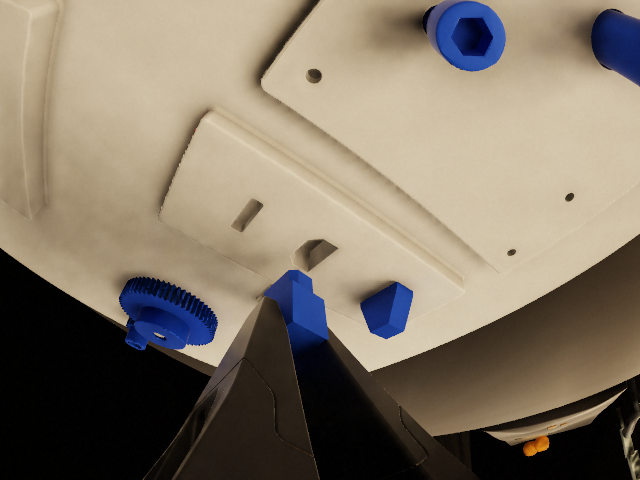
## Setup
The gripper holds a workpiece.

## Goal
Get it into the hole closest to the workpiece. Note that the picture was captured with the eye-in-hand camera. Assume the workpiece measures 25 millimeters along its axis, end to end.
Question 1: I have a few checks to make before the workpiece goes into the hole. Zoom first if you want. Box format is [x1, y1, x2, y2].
[190, 200, 350, 360]
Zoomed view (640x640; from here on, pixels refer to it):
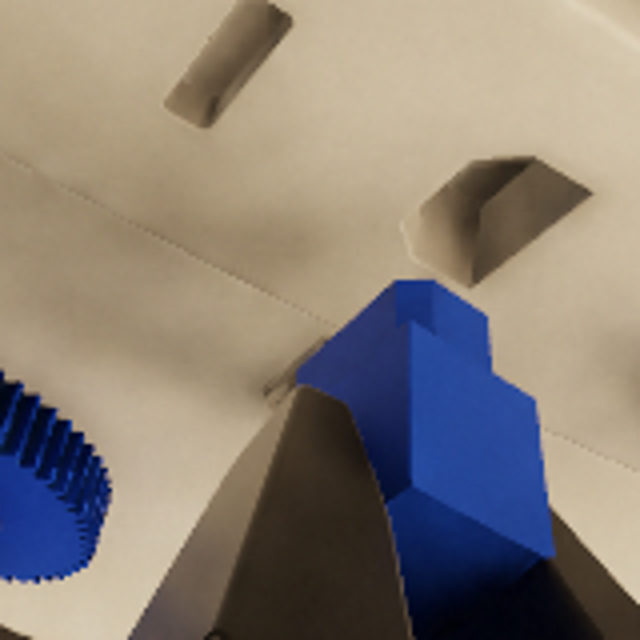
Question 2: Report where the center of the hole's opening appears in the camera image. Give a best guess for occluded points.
(484, 220)
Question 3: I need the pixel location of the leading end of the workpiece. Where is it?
(383, 350)
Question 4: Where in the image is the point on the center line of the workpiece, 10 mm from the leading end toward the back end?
(382, 438)
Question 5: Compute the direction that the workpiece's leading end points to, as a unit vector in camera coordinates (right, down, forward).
[-0.07, -0.55, 0.83]
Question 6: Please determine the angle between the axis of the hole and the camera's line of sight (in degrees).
50
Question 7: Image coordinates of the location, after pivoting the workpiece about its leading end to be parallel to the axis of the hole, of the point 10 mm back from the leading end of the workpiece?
(363, 455)
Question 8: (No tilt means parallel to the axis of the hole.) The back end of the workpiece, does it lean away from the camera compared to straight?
No
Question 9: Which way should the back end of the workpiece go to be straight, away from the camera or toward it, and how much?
Away from the camera, 14 degrees.
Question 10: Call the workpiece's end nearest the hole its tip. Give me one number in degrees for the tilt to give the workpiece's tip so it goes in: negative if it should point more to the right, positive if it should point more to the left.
-7°
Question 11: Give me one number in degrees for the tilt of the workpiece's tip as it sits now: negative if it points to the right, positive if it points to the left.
+7°
